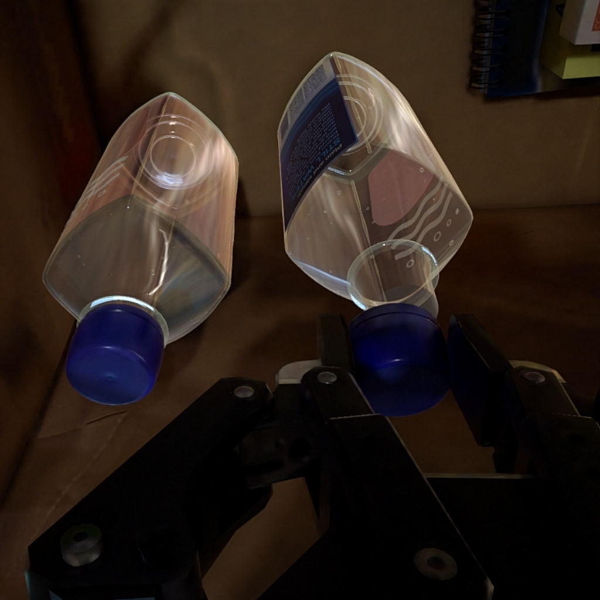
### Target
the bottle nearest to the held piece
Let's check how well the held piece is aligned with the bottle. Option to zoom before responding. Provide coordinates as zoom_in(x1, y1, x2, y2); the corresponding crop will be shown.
zoom_in(280, 240, 470, 430)
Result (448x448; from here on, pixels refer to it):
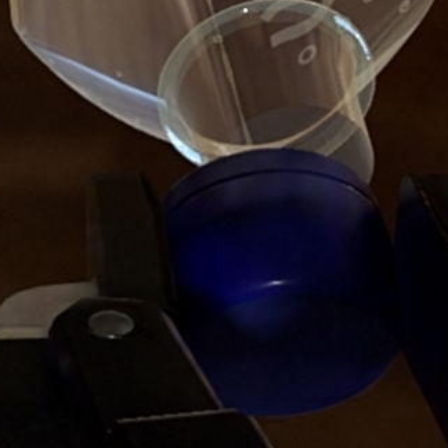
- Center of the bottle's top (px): (291, 172)
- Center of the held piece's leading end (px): (262, 222)
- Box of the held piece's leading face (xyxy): [149, 143, 375, 291]
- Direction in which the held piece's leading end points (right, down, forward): [-0.01, -0.71, 0.70]
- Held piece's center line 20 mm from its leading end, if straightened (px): (292, 332)
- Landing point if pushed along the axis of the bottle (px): (251, 182)

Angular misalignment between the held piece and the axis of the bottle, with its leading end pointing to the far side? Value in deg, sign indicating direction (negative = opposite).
-6

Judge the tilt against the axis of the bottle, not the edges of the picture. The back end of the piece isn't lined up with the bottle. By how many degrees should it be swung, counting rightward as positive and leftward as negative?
+5°

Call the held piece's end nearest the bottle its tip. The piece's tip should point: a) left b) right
a

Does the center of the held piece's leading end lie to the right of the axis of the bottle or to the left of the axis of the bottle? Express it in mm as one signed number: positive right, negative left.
-5.6
